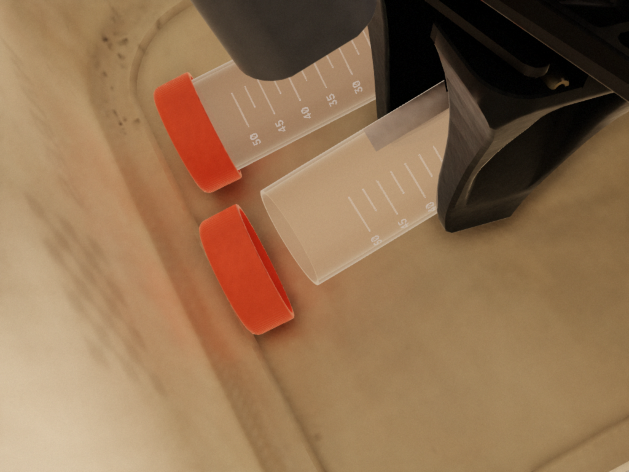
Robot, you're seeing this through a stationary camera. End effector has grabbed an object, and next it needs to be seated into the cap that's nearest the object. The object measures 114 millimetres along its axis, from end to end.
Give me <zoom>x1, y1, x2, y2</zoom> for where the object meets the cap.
<zoom>70, 0, 450, 380</zoom>
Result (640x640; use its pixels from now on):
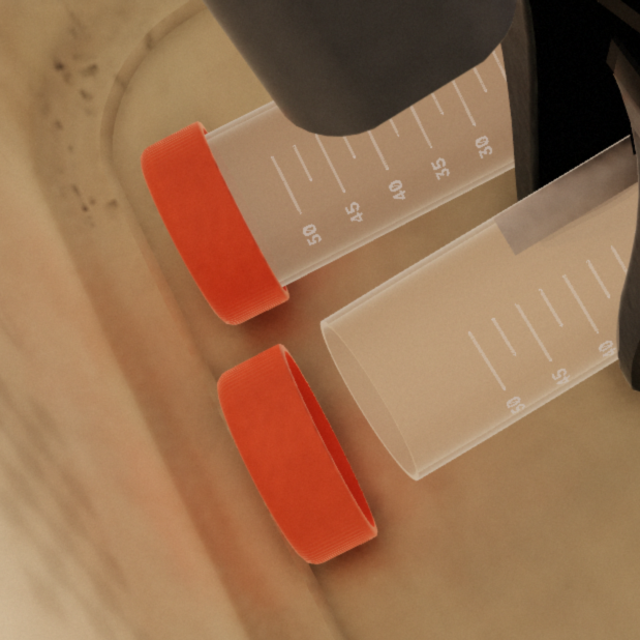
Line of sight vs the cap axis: 86°

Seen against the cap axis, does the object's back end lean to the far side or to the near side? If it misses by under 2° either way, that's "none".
Near side

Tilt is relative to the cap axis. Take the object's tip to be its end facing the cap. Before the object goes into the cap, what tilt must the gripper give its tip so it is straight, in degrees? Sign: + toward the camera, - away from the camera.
+6°

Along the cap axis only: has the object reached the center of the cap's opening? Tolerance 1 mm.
No
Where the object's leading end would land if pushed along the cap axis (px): (321, 425)
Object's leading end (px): (370, 400)
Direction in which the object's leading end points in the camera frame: [-0.85, 0.51, 0.11]

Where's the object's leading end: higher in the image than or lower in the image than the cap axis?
Higher
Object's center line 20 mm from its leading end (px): (476, 335)
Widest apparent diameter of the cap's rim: 197 px
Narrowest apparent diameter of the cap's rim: 13 px
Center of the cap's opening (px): (329, 438)
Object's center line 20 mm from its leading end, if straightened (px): (481, 343)

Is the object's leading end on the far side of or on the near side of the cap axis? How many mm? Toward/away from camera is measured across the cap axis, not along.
Can't tell exactly from this view: probably between 6.0 mm to the near side and 6.0 mm to the far side. I'd look again from closer, or from another side.

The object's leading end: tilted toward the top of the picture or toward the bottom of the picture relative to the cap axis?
Down

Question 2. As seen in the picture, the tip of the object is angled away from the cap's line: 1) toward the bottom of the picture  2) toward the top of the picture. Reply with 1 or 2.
1
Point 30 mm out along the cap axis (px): (494, 355)
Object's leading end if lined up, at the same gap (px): (377, 414)
